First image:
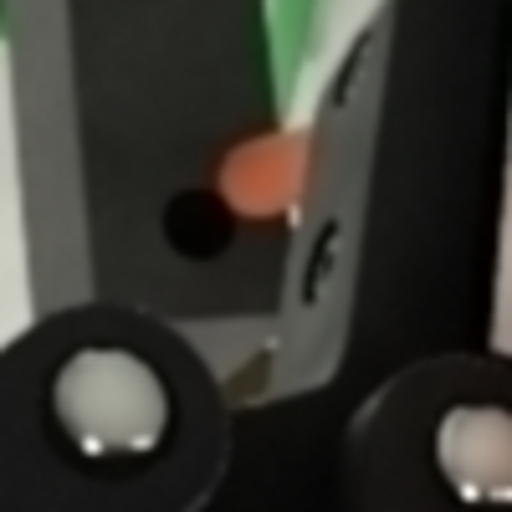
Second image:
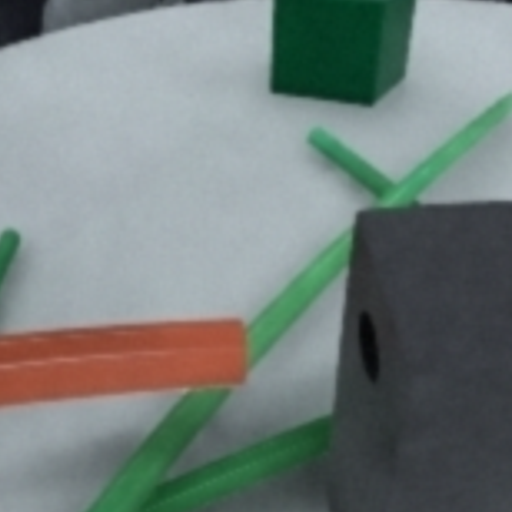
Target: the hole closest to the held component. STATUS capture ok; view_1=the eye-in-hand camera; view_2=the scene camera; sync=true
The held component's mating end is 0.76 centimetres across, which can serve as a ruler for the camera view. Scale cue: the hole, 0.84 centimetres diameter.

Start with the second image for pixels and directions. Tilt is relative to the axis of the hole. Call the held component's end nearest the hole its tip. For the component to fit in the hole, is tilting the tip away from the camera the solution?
No

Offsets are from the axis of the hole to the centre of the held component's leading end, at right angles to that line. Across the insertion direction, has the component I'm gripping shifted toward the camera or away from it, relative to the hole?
It has shifted away from the camera.

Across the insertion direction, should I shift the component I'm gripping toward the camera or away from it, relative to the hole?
I should shift it toward the camera.

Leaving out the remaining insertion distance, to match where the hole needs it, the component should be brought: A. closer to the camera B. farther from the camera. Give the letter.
A

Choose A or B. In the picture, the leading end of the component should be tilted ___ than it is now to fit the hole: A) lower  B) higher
B

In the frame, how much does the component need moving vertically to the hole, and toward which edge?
1.8 mm, toward the bottom edge

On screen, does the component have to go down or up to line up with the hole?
Down

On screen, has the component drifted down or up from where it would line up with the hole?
Up
